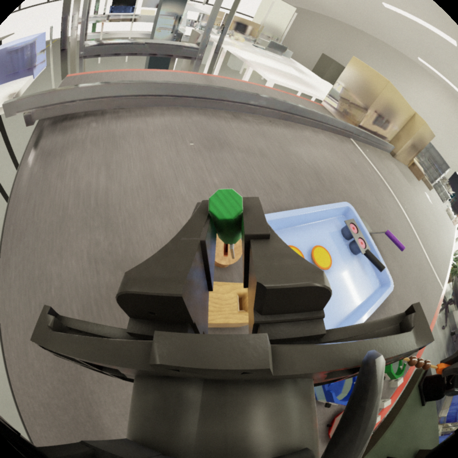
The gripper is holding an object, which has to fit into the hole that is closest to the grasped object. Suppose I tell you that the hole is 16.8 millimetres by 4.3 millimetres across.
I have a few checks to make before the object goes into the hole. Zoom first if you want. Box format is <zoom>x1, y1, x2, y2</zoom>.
<zoom>190, 200, 290, 300</zoom>
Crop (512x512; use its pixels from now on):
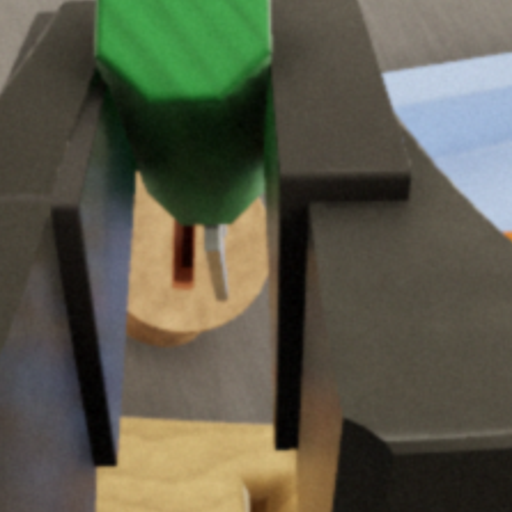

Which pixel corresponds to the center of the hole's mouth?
(184, 245)

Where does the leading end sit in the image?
(221, 264)

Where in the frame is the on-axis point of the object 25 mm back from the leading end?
(217, 239)

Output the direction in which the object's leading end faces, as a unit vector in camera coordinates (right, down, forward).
[0.05, 0.28, 0.96]

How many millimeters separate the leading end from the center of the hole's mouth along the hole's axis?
Hard to tell from nearly end-on: about 14 to 40 mm. A side view would help.

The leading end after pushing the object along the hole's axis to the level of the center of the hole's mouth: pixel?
(222, 253)

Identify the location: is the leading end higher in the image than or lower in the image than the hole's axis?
Lower

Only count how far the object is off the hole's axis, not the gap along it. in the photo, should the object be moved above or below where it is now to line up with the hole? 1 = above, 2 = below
1

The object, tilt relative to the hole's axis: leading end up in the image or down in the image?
Down

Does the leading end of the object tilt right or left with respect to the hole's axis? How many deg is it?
1° right
